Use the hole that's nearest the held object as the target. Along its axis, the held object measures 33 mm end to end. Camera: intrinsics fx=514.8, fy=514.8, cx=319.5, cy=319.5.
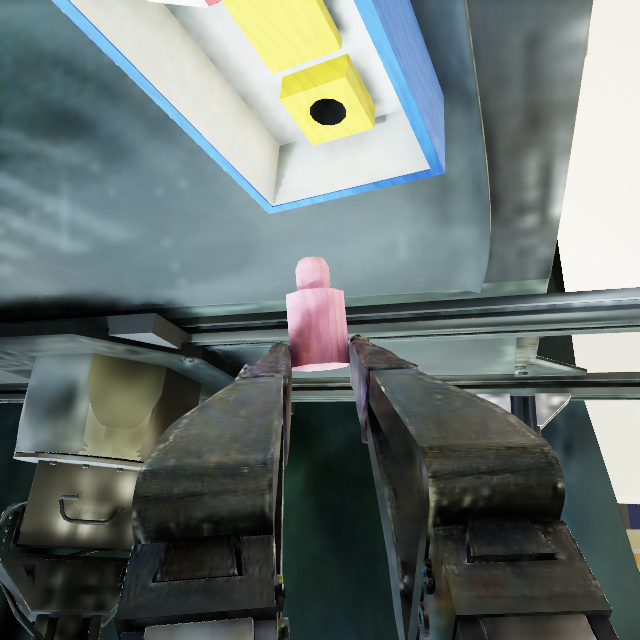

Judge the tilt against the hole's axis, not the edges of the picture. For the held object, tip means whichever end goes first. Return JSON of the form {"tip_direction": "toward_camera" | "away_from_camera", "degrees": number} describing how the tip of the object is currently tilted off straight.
{"tip_direction": "toward_camera", "degrees": 9}

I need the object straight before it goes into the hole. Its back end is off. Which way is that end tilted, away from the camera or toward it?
Away from the camera.

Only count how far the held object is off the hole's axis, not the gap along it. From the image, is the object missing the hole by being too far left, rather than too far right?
Yes

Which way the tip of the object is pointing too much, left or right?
It points too much to the left.

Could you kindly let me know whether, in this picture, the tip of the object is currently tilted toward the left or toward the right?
The tip is tilted toward the left.

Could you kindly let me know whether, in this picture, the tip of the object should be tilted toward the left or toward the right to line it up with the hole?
The tip should be tilted toward the right.

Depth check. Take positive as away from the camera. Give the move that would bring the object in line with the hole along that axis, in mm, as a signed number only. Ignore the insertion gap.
-16.6

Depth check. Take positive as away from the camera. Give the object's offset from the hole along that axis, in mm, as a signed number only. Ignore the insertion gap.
+16.6
